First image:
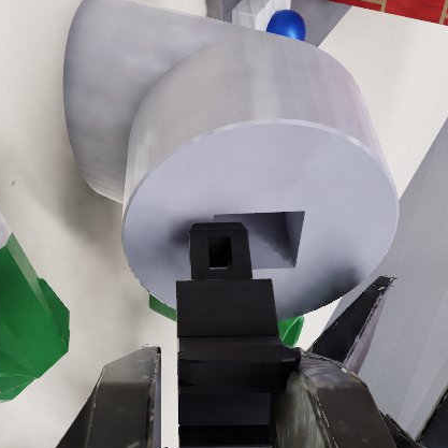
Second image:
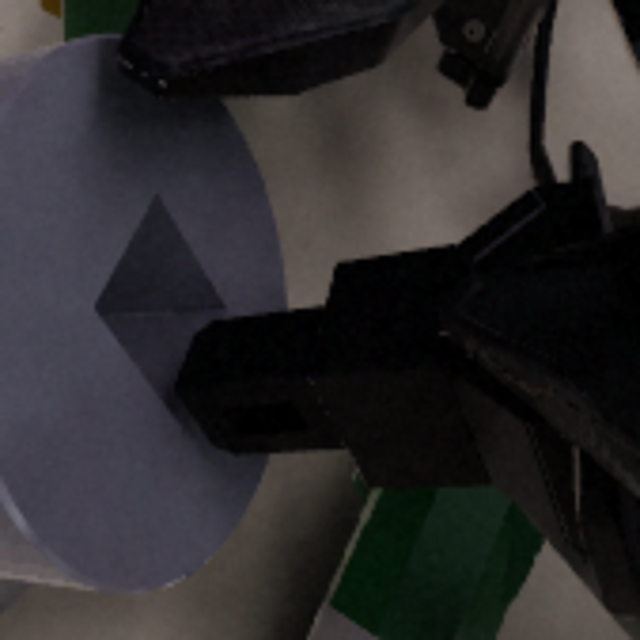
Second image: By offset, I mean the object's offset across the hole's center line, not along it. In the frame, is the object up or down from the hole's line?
It's down from the line in the frame.

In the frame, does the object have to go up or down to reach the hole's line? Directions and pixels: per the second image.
It has to go up in the frame.

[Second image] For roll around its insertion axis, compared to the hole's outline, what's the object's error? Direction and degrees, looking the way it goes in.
Clockwise 2°

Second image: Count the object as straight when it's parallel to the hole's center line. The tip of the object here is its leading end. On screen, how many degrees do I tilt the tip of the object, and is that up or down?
4°, up

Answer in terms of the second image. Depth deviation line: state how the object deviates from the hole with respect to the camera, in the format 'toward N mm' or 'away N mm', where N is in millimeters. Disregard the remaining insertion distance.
away 4 mm

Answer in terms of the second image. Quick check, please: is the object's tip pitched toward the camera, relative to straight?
Yes

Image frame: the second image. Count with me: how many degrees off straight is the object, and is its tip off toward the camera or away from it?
3 degrees, toward the camera.
